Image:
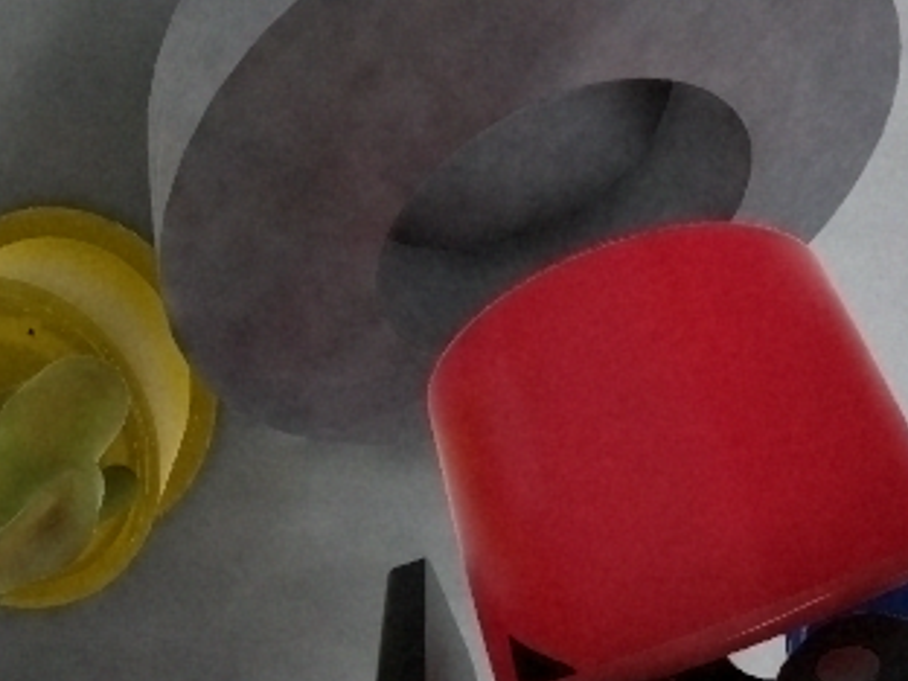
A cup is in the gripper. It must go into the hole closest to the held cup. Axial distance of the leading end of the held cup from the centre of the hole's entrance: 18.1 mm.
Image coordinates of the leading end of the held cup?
[626, 339]
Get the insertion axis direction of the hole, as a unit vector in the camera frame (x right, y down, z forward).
[-0.42, -0.84, 0.33]
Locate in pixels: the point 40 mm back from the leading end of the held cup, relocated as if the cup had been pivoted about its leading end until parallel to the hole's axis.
[766, 602]
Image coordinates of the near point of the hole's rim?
[505, 116]
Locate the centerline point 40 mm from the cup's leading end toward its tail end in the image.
[730, 618]
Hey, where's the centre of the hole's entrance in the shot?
[575, 240]
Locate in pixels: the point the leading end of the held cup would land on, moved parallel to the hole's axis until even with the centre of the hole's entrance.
[574, 243]
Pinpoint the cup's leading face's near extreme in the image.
[574, 244]
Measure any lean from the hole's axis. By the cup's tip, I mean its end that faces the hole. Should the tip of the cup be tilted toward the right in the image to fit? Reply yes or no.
no
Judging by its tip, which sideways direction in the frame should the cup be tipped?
Left
